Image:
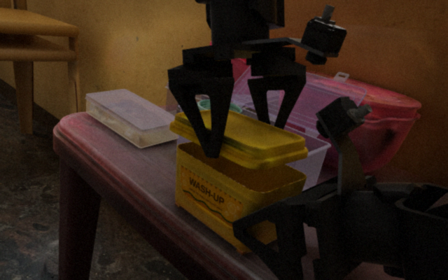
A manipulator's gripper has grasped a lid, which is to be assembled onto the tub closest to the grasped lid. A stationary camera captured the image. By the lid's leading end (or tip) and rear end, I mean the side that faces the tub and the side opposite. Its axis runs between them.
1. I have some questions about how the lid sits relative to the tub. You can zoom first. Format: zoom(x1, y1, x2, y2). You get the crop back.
zoom(110, 20, 370, 280)
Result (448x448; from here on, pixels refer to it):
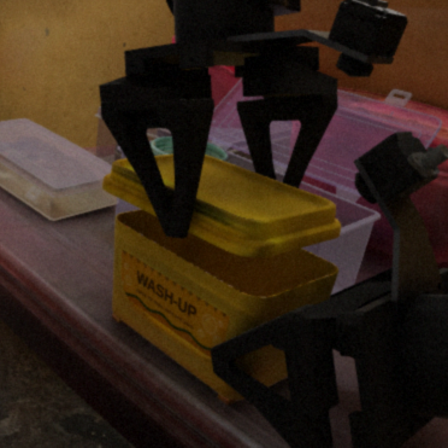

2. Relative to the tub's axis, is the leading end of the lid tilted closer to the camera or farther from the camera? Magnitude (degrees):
1° closer
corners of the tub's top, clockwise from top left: (105, 215), (199, 199), (348, 270), (257, 303)

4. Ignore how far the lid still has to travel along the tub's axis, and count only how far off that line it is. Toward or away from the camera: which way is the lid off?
Away from the camera

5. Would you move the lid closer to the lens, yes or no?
Yes
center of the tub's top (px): (223, 241)
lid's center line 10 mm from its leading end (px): (218, 193)
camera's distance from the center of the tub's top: 39.9 cm
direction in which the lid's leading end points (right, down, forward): [-0.13, 0.94, 0.30]

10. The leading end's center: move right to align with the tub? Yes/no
yes

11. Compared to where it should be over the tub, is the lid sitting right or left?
left
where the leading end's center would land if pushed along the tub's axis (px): (211, 237)
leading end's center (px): (216, 209)
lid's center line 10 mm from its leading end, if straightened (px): (219, 194)

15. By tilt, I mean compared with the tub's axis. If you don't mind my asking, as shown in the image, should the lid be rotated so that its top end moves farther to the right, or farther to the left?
Its top end should move 2° farther to the right.

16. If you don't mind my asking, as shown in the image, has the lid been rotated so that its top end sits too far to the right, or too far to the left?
Its top end sits 2° too far to the left.
